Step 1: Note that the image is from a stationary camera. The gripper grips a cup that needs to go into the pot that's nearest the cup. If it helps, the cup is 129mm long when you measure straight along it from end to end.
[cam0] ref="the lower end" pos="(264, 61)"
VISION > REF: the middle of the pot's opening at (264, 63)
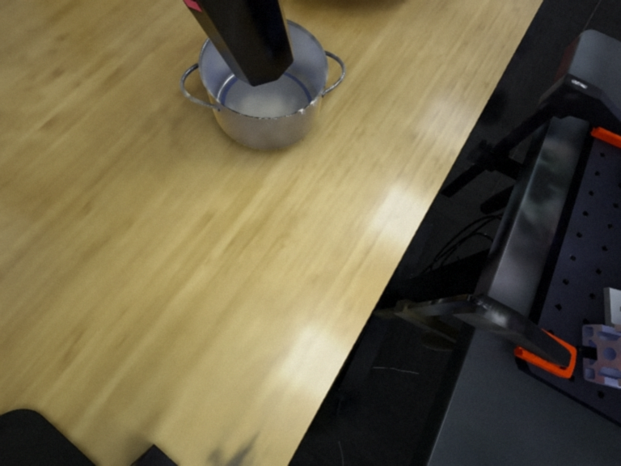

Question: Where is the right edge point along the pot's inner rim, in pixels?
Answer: (326, 64)
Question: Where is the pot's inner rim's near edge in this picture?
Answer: (268, 117)
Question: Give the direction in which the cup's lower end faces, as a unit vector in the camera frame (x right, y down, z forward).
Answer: [0.24, 0.32, 0.92]
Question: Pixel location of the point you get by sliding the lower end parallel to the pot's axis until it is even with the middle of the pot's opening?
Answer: (265, 72)
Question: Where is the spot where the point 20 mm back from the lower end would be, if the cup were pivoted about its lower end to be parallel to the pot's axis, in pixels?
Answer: (263, 40)
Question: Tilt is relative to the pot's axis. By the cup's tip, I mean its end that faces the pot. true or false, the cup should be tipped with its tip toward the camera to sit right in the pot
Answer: false
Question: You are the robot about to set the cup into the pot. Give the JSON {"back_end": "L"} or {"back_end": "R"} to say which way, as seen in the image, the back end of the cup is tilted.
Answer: {"back_end": "L"}
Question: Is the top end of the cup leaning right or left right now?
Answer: Left
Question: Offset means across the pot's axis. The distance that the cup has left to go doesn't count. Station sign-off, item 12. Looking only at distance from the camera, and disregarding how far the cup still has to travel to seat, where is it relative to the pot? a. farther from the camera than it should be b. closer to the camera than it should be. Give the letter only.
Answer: b
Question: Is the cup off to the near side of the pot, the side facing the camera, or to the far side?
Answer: near
